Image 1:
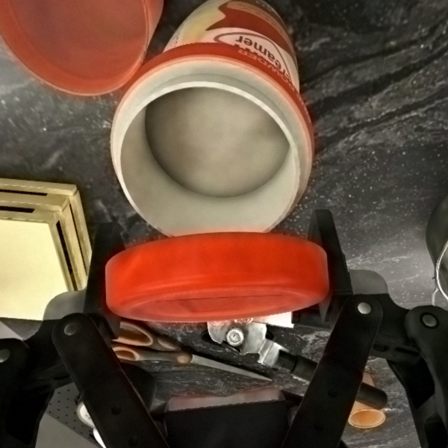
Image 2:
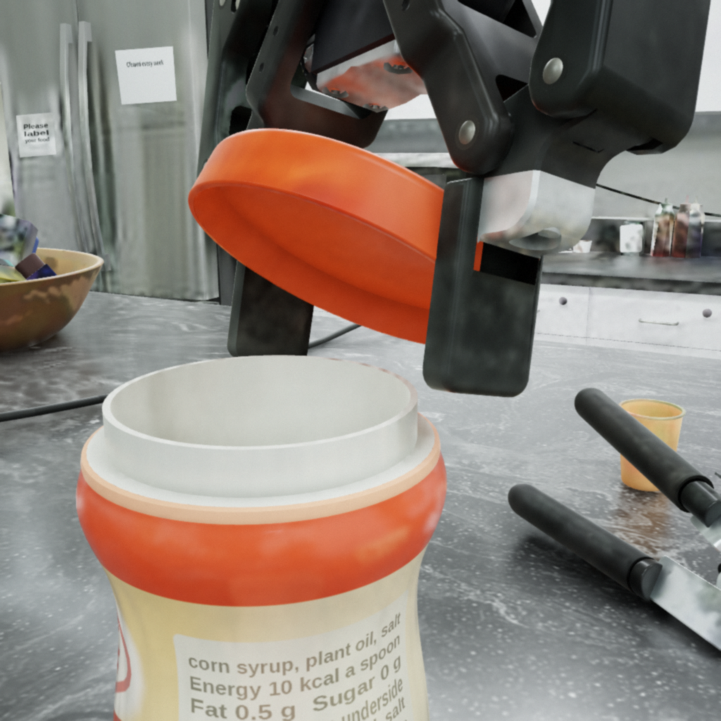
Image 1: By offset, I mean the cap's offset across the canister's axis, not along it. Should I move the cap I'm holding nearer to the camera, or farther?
I should move it nearer.

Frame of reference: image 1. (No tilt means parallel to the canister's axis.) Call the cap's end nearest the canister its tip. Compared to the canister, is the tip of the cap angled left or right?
Left.

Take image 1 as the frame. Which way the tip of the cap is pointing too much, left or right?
It points too much to the left.

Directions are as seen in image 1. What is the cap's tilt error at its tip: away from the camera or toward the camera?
The tip is off by 33° toward the camera.

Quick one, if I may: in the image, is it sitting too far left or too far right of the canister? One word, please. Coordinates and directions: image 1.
right
